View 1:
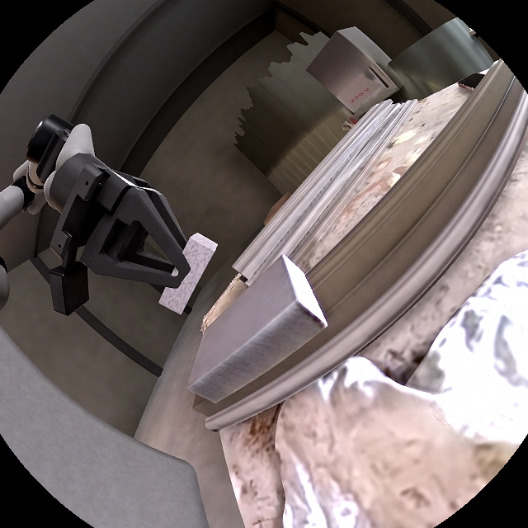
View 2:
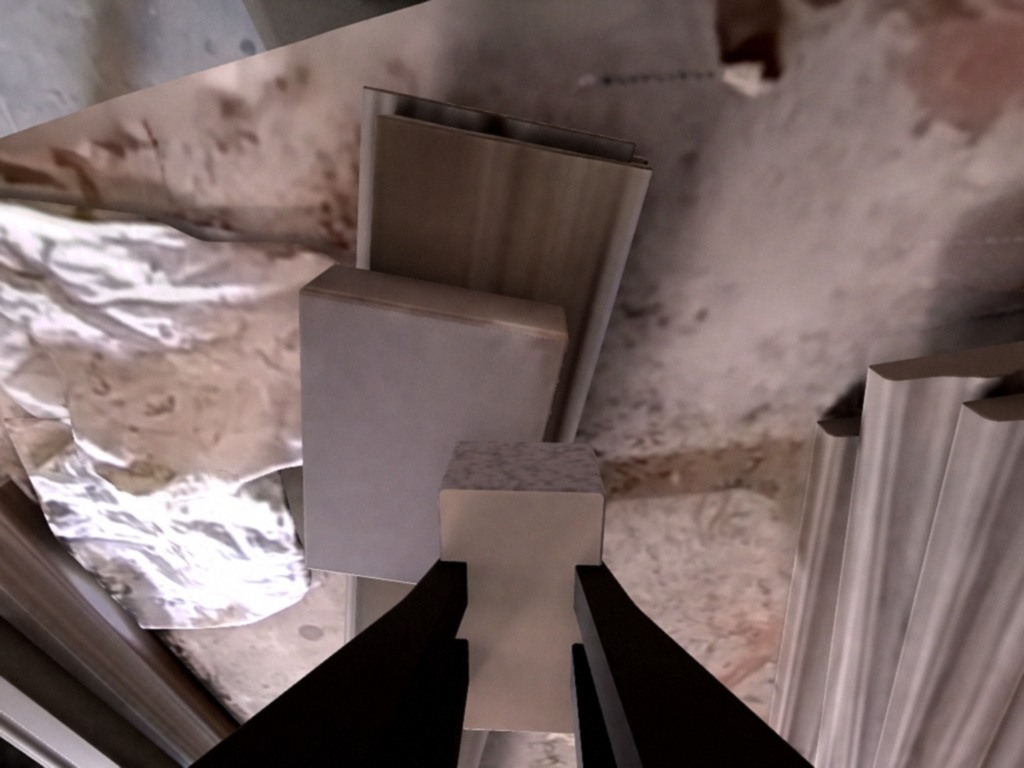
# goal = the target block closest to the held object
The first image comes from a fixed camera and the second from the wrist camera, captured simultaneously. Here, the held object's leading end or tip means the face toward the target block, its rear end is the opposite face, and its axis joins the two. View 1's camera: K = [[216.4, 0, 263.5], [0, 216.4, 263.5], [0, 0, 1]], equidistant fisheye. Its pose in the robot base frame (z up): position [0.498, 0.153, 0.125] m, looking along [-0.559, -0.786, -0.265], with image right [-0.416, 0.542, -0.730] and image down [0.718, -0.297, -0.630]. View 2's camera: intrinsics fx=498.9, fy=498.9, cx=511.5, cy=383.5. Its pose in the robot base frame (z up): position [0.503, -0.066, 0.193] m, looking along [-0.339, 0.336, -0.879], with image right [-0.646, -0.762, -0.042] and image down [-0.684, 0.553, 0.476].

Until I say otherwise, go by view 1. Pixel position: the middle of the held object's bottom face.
(199, 278)
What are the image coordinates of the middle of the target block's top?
(234, 320)
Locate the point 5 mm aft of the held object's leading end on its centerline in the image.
(193, 275)
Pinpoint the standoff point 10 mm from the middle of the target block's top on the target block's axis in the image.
(223, 311)
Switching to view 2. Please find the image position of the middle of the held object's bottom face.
(522, 556)
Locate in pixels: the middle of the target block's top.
(416, 471)
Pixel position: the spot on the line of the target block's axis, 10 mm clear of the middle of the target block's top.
(409, 494)
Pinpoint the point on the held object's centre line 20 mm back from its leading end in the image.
(519, 621)
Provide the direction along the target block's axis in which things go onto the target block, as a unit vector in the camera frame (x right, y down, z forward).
[0.04, -0.48, 0.88]
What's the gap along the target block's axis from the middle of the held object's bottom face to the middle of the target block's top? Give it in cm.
3.3 cm
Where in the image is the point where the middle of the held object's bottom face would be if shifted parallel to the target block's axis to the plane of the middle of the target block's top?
(524, 466)
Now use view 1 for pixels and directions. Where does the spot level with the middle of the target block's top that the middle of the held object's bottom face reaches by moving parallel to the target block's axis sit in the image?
(231, 303)
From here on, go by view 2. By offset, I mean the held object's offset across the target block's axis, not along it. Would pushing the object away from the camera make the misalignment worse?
No
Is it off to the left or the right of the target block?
right
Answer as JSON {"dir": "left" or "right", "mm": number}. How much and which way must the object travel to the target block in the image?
{"dir": "left", "mm": 31}
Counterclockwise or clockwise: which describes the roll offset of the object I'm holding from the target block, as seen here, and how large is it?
Counterclockwise, 11°.
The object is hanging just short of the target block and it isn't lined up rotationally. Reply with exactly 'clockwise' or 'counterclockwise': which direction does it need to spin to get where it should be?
clockwise
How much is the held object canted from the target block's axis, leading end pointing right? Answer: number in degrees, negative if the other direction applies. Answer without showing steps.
2
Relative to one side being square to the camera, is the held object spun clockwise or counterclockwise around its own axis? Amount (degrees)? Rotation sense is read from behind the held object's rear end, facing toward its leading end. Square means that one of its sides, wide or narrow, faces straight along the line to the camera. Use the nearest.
Counterclockwise, 1 degree
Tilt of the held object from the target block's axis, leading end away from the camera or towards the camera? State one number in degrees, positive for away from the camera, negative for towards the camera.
10
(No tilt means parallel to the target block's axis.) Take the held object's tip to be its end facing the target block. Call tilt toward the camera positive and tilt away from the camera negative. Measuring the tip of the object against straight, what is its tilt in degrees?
-10°
